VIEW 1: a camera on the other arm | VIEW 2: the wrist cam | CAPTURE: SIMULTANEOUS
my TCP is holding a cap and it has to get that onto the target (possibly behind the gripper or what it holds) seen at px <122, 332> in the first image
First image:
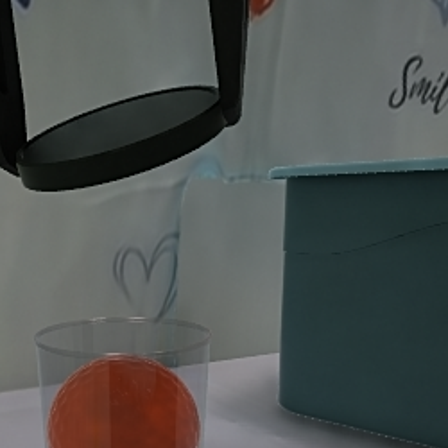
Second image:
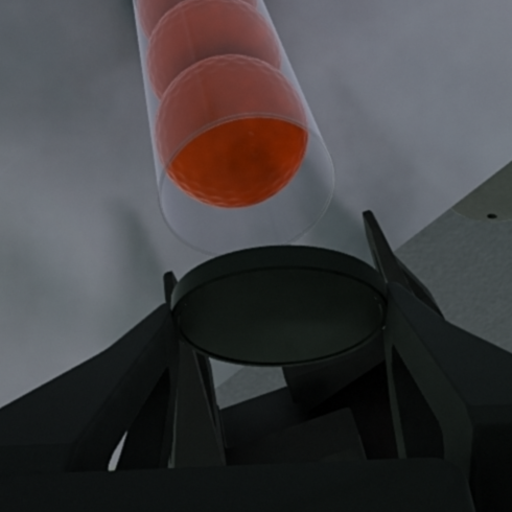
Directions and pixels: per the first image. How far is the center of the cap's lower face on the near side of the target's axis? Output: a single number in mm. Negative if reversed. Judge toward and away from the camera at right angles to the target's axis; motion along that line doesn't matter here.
0.2

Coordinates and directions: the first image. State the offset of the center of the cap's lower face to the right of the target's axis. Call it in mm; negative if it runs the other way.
0.1

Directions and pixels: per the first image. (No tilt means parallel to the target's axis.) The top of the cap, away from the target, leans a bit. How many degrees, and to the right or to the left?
13° to the left

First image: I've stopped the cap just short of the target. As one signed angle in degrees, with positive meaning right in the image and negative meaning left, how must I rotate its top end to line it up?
13°

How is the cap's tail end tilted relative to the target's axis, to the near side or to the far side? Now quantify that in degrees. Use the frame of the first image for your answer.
Near side, 16°

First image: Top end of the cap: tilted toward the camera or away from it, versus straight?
Toward
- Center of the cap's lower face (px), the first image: x=121, y=148
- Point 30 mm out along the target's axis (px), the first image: x=121, y=200
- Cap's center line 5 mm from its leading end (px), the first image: x=115, y=123
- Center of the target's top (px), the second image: x=249, y=191
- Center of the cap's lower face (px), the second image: x=280, y=301
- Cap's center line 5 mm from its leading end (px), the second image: x=281, y=322
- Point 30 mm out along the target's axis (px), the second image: x=271, y=269
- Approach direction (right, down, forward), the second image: [-0.25, -0.52, 0.82]
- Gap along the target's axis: 40.3 mm
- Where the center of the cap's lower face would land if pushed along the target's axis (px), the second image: x=249, y=191
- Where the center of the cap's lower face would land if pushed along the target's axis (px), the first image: x=123, y=332
